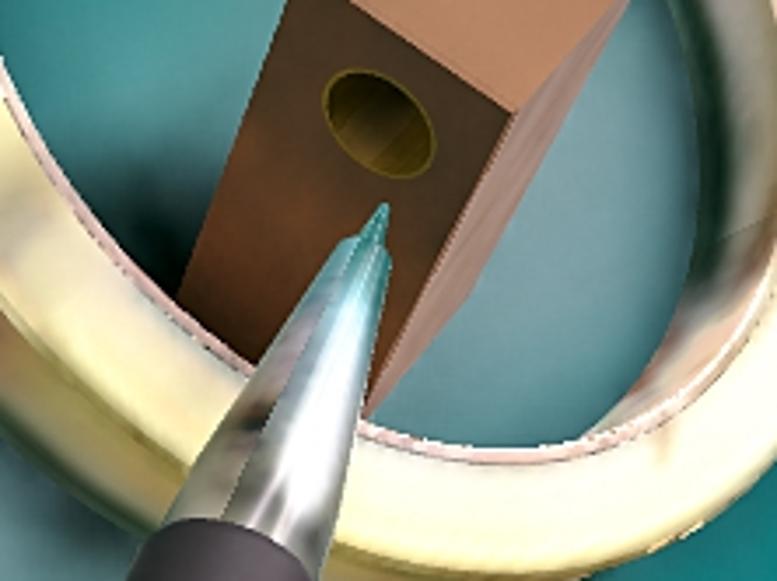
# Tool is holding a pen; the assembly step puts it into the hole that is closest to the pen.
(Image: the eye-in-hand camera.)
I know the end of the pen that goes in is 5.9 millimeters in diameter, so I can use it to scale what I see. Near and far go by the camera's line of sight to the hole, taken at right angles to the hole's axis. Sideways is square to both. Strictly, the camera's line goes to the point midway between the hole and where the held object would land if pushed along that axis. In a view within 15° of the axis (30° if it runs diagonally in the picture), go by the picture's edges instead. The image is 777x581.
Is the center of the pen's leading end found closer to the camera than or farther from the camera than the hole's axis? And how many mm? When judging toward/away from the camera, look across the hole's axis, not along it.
closer, 3.5 mm
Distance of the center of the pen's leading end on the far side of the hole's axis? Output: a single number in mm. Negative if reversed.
-3.5
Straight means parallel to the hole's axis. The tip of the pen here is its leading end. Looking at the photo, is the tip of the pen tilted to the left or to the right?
To the left.
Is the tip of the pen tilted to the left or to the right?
The tip is tilted to the left.
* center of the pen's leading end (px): (384, 207)
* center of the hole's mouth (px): (379, 124)
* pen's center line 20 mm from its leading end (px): (272, 476)
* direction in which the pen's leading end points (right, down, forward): [0.23, -0.71, 0.67]
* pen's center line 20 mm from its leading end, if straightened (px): (184, 427)
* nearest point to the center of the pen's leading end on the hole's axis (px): (313, 192)
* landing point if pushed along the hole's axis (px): (448, 137)
